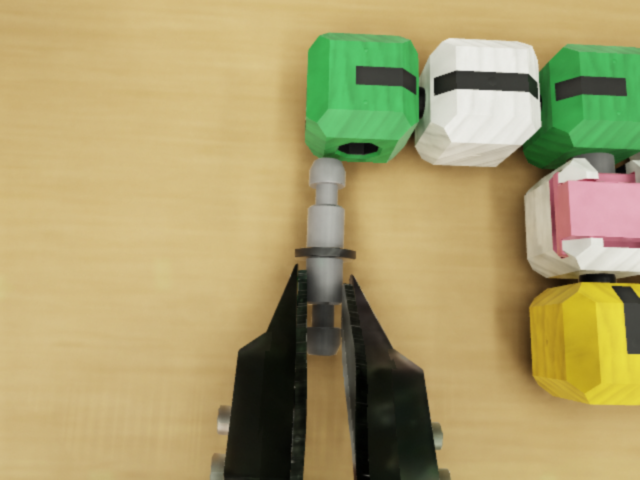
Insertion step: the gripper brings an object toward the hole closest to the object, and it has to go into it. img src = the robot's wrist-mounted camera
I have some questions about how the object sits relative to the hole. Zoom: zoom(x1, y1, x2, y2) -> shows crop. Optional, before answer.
zoom(220, 110, 400, 290)
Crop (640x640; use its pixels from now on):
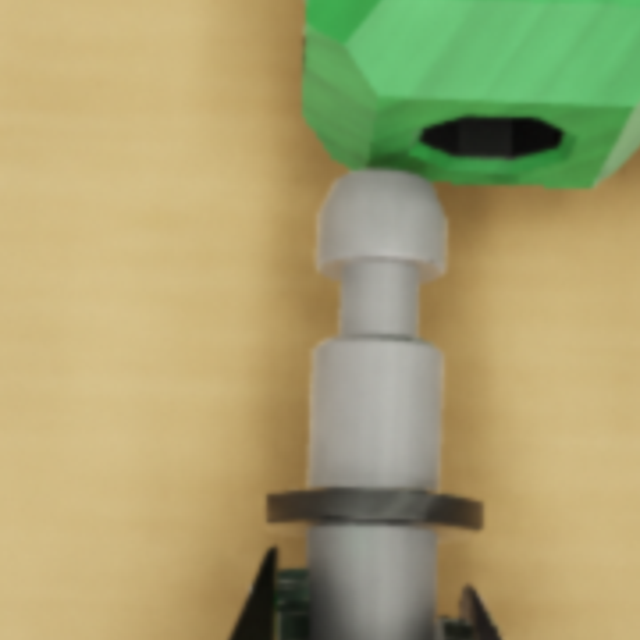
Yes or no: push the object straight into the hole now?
No. Move the object 8.3 mm right and 2.0 mm to the near side. Then guide it straight in.
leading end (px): x=383, y=182
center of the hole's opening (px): x=492, y=142
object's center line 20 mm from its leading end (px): x=375, y=438
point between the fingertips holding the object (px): x=361, y=582
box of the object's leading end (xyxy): [326, 165, 439, 198]
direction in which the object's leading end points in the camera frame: [0.03, -0.99, 0.15]
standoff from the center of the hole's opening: 2.6 mm
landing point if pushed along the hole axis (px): x=384, y=149
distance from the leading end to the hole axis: 8.5 mm
